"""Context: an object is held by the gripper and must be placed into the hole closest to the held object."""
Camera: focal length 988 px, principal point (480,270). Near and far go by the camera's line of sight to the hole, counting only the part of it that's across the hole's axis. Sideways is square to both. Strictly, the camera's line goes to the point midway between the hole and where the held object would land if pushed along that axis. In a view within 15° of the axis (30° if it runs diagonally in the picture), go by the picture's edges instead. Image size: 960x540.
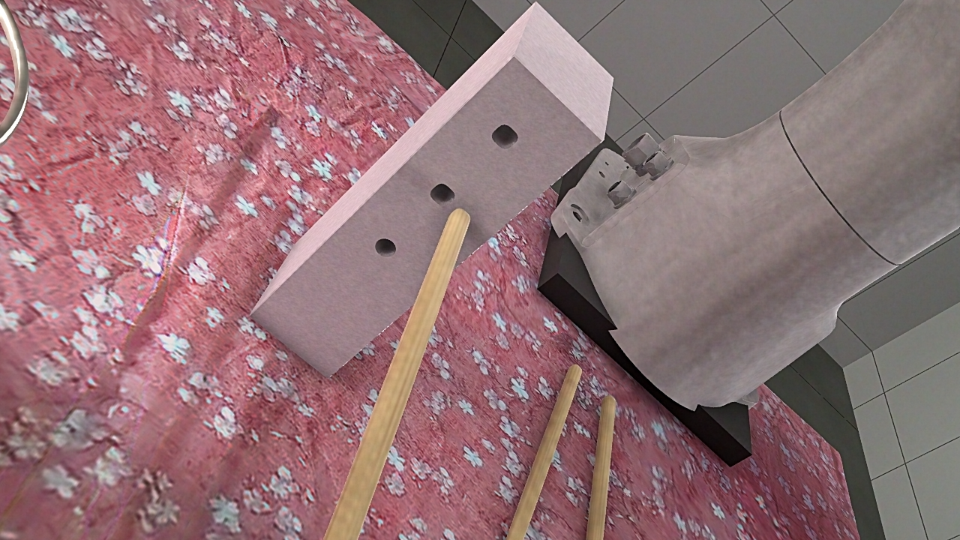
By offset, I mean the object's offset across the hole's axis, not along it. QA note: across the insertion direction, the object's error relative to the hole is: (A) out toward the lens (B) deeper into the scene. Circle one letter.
B
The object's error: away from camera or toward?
Away from the camera.
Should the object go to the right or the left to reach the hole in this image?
The left
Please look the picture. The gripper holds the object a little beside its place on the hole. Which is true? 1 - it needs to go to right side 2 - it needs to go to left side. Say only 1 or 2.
2
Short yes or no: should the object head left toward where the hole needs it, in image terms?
Yes
